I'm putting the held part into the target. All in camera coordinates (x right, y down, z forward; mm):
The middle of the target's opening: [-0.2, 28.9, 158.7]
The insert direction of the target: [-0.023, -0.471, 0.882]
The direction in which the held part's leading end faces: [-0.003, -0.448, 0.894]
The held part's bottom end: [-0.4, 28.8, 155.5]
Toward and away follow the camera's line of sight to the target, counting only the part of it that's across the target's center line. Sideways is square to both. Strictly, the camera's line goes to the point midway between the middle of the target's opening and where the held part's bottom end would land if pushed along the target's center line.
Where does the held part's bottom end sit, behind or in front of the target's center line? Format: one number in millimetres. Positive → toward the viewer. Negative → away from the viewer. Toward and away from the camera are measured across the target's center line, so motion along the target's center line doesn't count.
1.5
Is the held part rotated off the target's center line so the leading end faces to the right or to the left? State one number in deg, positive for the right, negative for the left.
1
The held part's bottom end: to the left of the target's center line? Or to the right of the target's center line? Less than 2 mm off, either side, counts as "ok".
ok
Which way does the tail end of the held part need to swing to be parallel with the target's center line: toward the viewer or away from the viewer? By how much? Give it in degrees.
Away, 2 deg
